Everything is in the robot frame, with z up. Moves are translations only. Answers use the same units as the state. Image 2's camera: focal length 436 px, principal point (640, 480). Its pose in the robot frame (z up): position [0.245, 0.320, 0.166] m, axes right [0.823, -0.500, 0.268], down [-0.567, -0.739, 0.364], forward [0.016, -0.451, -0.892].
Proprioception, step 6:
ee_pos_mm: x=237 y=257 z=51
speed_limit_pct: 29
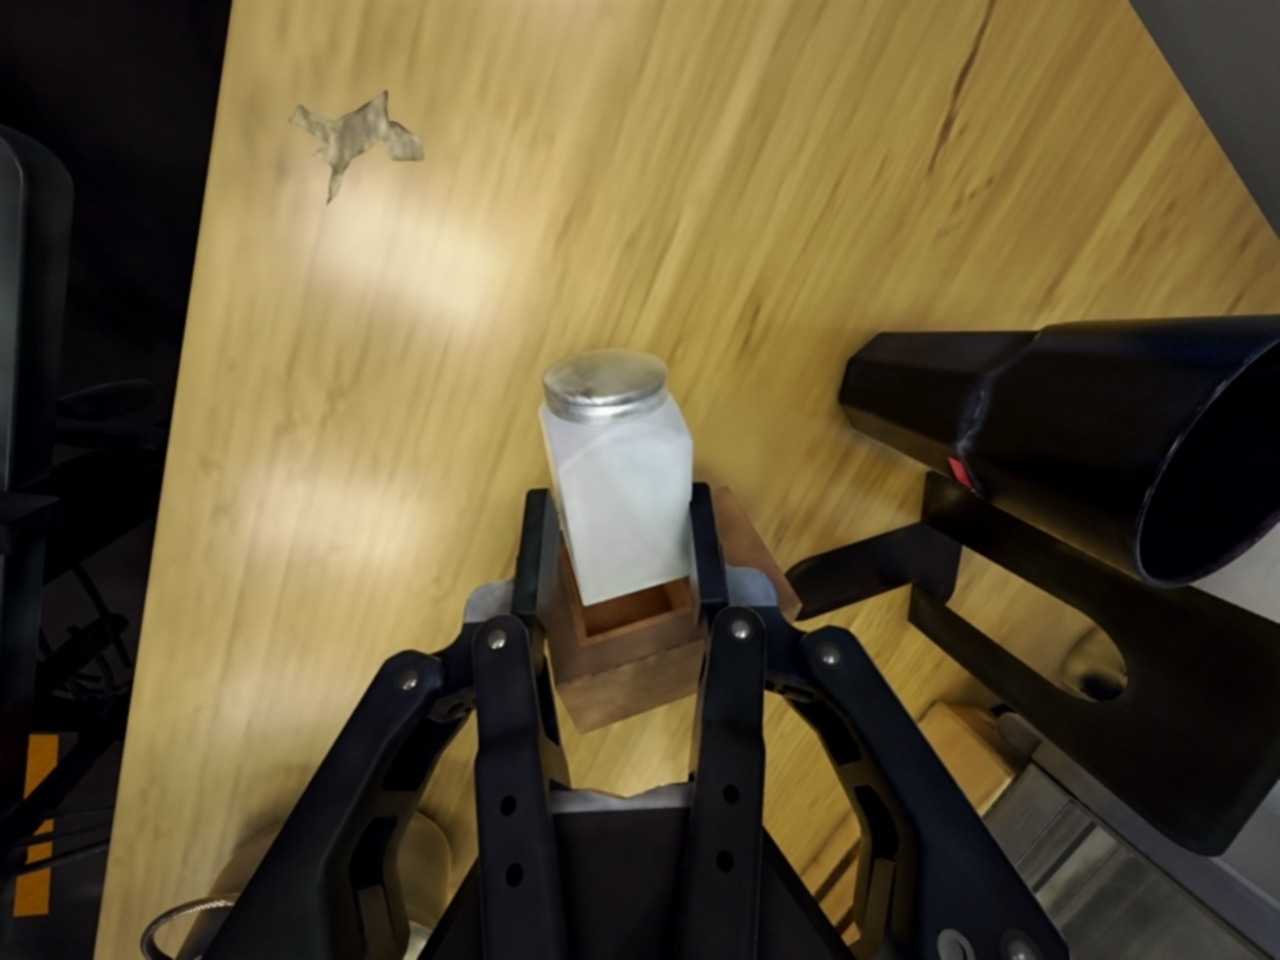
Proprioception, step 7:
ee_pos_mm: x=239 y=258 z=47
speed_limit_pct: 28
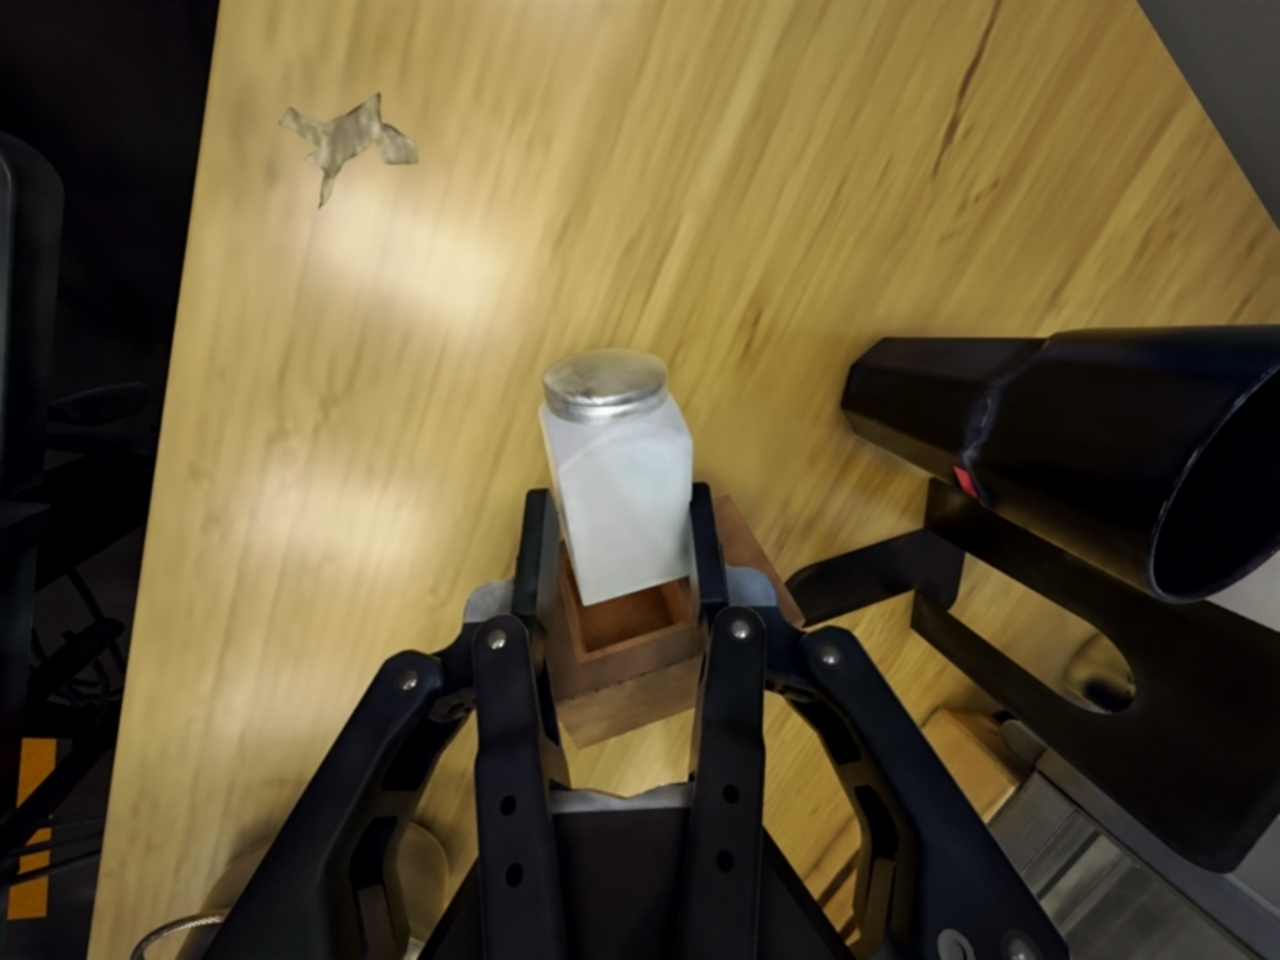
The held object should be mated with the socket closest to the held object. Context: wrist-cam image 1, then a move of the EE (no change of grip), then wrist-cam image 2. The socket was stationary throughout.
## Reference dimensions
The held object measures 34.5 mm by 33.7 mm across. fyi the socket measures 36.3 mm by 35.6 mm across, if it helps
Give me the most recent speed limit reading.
28%
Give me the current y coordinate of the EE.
258 mm
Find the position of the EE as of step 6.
x=237 y=257 z=51
